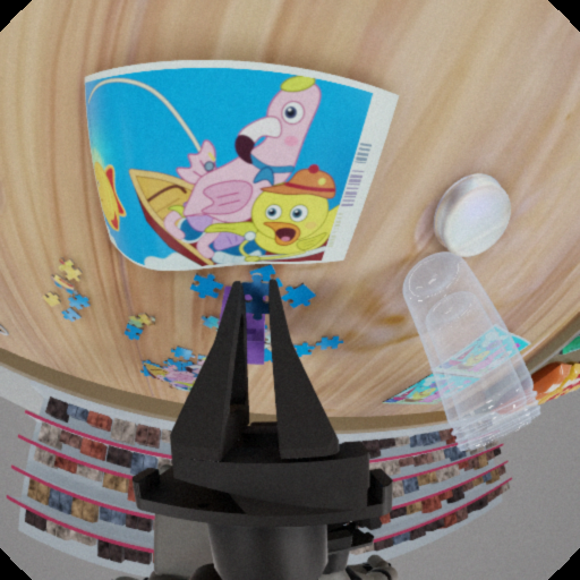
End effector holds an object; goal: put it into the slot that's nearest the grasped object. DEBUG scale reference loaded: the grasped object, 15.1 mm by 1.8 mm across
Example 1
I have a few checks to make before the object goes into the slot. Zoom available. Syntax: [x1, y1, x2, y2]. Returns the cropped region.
[210, 240, 330, 360]
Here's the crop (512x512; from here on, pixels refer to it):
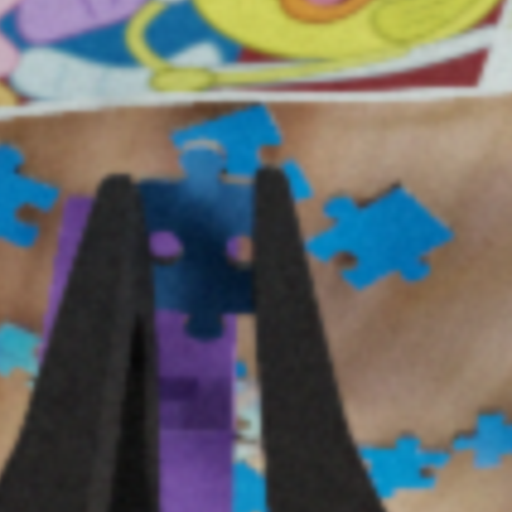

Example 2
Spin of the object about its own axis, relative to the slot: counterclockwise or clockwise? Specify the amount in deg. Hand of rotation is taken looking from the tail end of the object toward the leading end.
3° clockwise

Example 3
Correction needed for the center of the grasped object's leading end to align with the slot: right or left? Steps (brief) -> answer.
Leading end at [205, 336], slot at [134, 388]
Gap along the axis ≈ 12.1 mm
Pushed straight in, it lands at [205, 390]
Its miss has a component of 71.0 px right
Scale that way ≈ 7.26 px/mm
Offset = 71.0 / 7.26 = 9.8 mm
Answer: left

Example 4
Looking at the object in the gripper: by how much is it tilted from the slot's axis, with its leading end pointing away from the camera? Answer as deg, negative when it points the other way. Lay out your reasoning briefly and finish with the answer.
Leading end at [205, 336]
30 mm back along its center line: [202, 143]
If it were straight, that would be at [204, 168]
The difference has a component of 27.4 px farther from the camera
At about 6.13 px/mm, that's 27.4 / 6.13 = 4.5 mm
Its tail end leans asin(4.5 / 30) = 9° that way, so its leading end points closer to the camera
Answer: -9
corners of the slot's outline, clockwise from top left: [74, 374], [197, 378], [196, 401], [71, 397]
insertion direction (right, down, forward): [-0.08, 0.70, 0.71]
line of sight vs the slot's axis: 36°
